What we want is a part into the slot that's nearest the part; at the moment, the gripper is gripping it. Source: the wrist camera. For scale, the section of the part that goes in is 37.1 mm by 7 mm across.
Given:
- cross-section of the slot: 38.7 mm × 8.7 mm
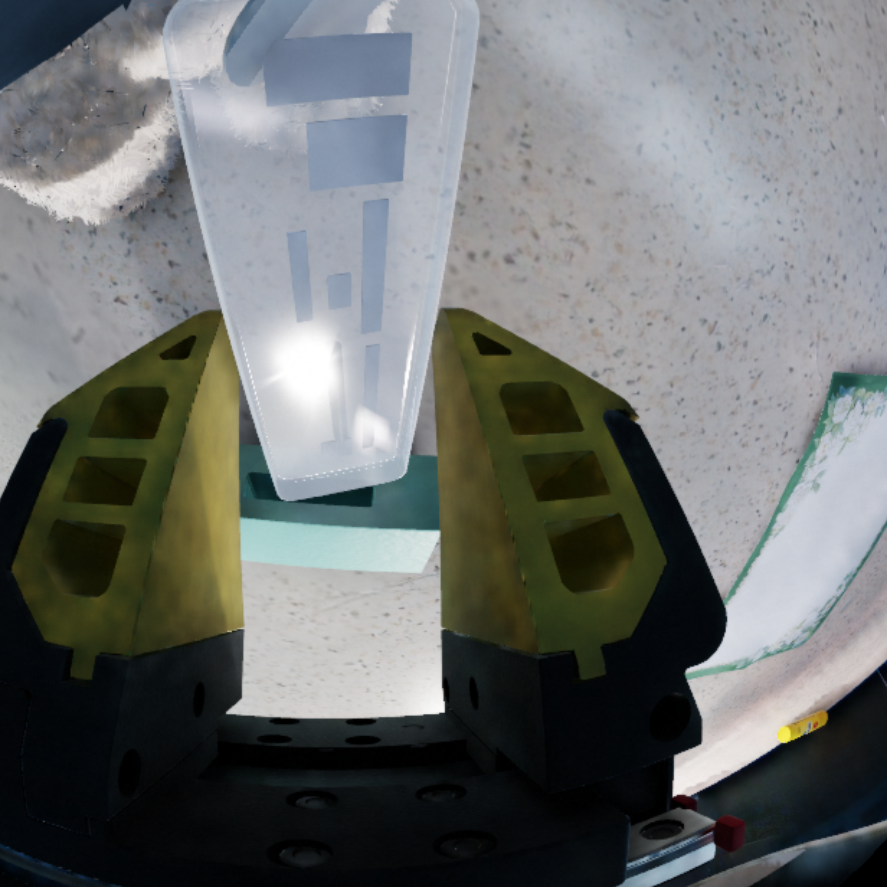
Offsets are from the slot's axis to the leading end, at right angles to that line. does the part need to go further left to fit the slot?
yes

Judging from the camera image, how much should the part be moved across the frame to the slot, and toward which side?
9.7 mm toward the left

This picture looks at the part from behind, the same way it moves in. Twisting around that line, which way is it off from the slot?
Counterclockwise.

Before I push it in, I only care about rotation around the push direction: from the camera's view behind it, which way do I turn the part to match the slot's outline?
Clockwise

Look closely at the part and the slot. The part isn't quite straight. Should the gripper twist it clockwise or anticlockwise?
clockwise

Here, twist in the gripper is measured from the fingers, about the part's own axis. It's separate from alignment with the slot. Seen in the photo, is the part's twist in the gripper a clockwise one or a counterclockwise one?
It's a counterclockwise twist.

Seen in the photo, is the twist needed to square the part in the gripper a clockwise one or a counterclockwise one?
It's a clockwise twist.
